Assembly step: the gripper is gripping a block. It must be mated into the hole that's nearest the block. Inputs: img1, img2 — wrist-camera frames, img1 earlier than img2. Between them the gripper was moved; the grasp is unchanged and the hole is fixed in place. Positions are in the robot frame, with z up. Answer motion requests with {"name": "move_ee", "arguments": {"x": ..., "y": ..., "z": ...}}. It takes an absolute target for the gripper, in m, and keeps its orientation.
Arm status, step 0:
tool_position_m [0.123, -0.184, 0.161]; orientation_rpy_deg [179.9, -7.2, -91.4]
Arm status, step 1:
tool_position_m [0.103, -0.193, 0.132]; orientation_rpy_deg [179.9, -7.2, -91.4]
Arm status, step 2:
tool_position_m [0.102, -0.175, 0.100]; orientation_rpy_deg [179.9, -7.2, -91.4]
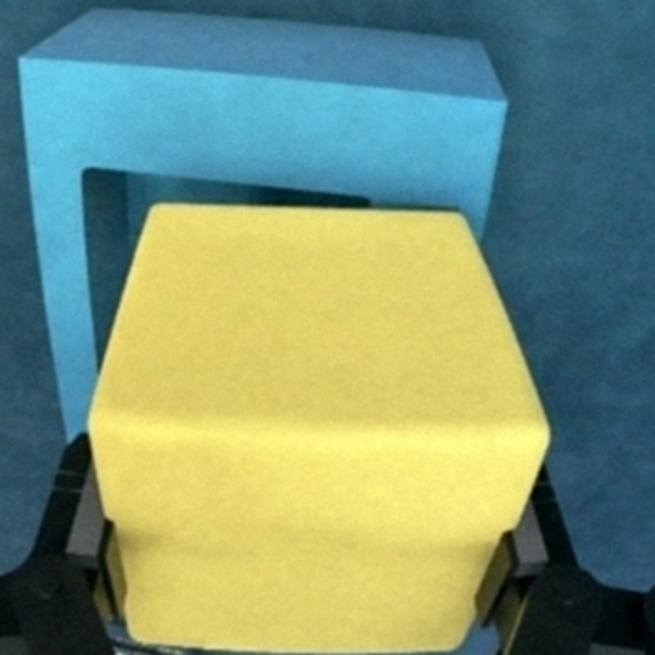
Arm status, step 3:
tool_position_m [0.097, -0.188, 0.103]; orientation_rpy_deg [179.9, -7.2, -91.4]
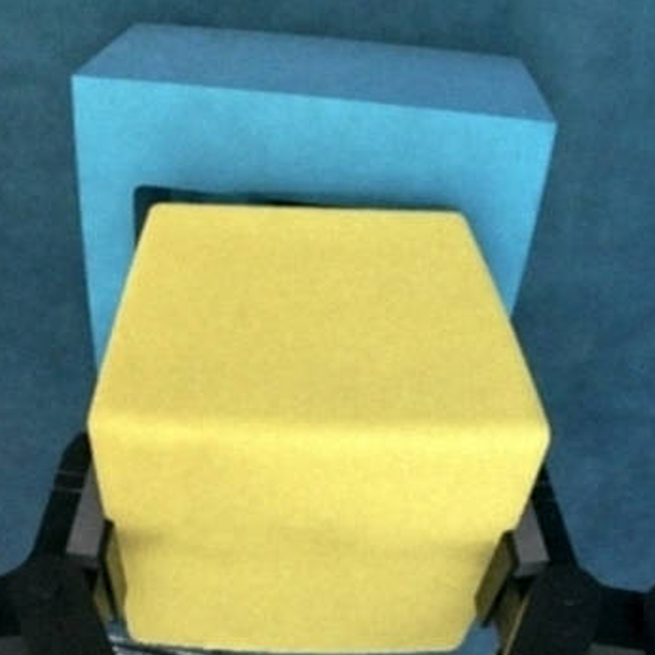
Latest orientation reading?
[179.9, -7.2, -91.4]
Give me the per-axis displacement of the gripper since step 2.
[-0.005, -0.013, 0.003]
